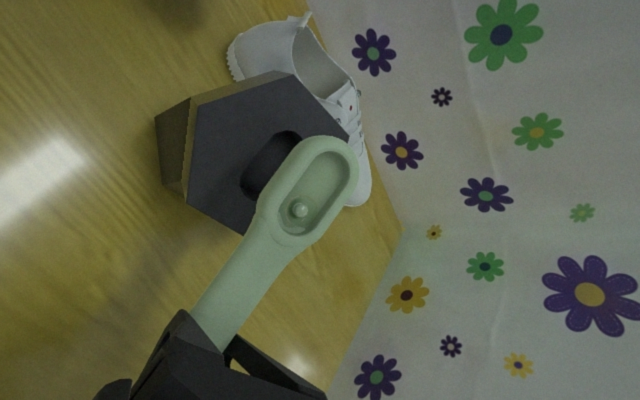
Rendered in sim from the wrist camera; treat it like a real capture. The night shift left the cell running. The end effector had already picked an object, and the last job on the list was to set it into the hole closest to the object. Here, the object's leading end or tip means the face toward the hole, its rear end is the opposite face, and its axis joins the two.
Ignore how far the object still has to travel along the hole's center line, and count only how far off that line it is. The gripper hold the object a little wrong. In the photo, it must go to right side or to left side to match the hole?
Left side

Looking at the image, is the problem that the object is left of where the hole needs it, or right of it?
It's right of it.

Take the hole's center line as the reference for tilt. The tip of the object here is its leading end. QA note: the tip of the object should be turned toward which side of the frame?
Left

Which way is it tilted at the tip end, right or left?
right

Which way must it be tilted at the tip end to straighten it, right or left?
left

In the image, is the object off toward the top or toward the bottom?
Bottom

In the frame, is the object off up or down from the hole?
down

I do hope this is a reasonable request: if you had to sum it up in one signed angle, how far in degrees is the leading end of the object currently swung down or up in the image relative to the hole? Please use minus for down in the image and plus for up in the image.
-13.2°
